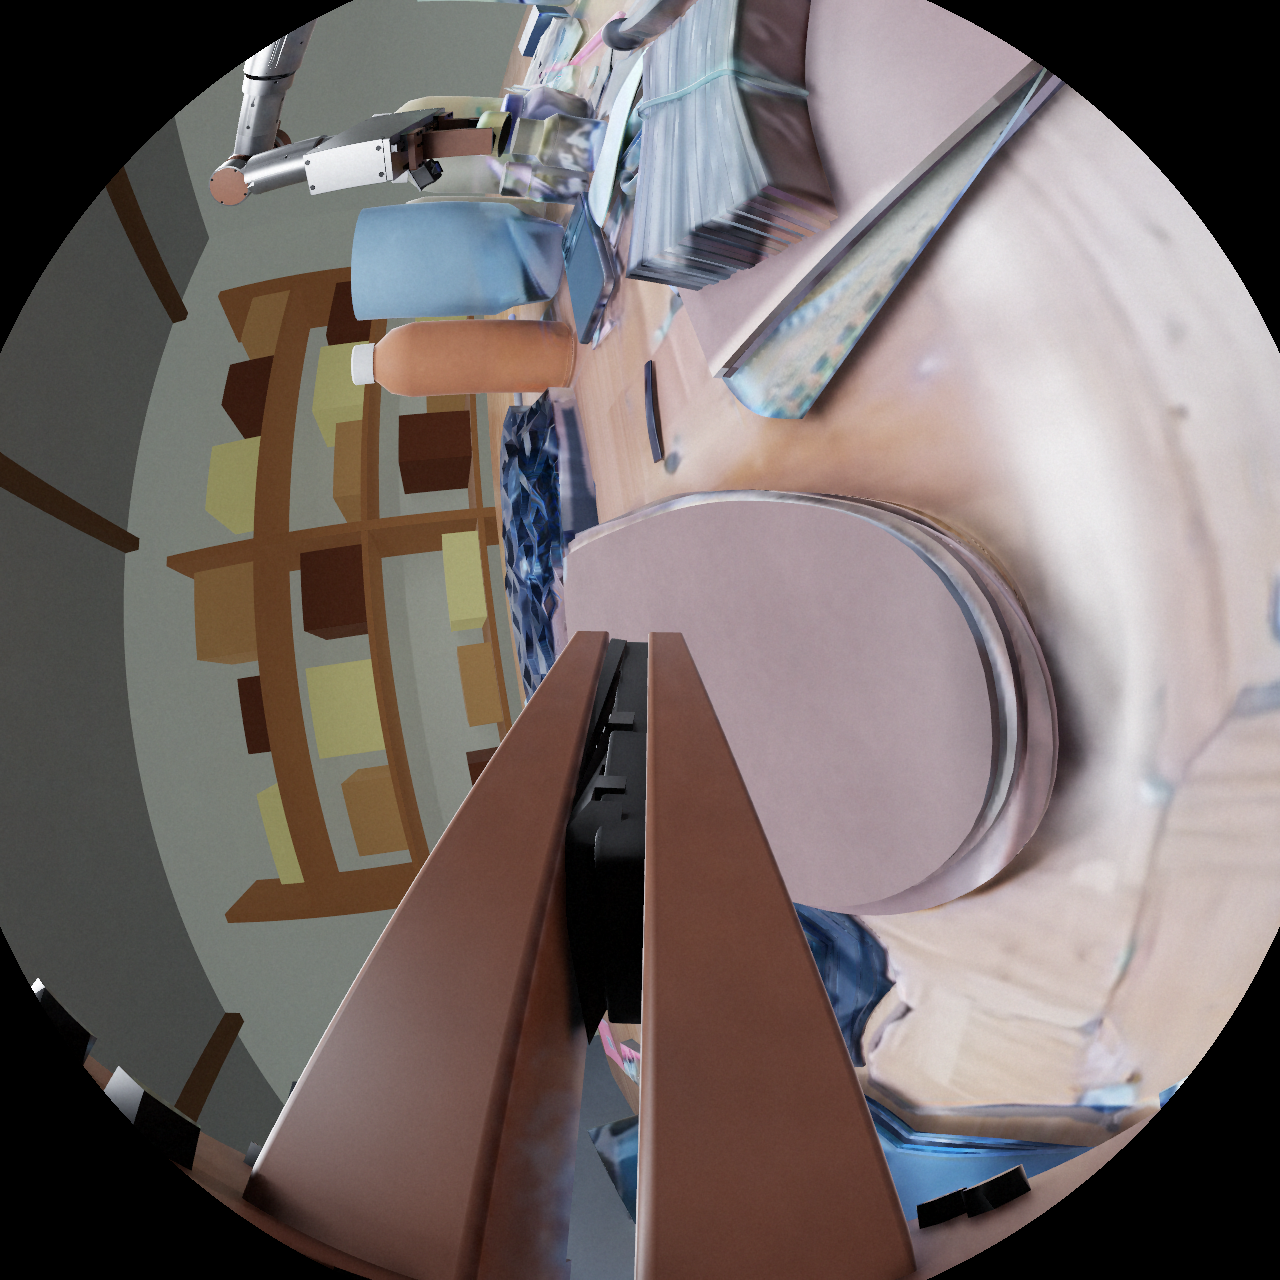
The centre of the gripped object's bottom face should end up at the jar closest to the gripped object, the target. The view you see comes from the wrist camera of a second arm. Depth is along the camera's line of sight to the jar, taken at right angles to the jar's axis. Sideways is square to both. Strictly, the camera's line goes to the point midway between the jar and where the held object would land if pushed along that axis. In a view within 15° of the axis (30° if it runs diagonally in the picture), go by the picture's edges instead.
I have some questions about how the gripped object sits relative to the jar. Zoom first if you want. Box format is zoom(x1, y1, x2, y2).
zoom(450, 90, 550, 190)
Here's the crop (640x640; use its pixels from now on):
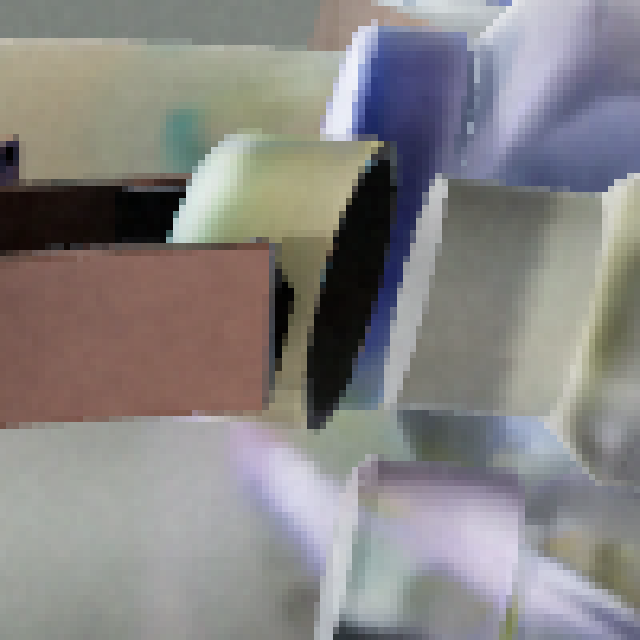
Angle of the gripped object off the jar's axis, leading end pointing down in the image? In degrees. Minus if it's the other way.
2
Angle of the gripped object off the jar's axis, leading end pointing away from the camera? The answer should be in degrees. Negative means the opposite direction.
-15
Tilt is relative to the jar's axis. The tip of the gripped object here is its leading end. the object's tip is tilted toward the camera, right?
yes
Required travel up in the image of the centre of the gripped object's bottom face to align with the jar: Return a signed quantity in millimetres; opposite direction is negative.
0
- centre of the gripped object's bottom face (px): [351, 286]
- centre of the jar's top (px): [413, 291]
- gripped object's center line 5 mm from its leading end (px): [317, 282]
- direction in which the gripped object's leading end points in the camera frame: [0.96, 0.11, 0.27]
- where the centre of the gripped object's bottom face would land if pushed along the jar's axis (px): [403, 290]
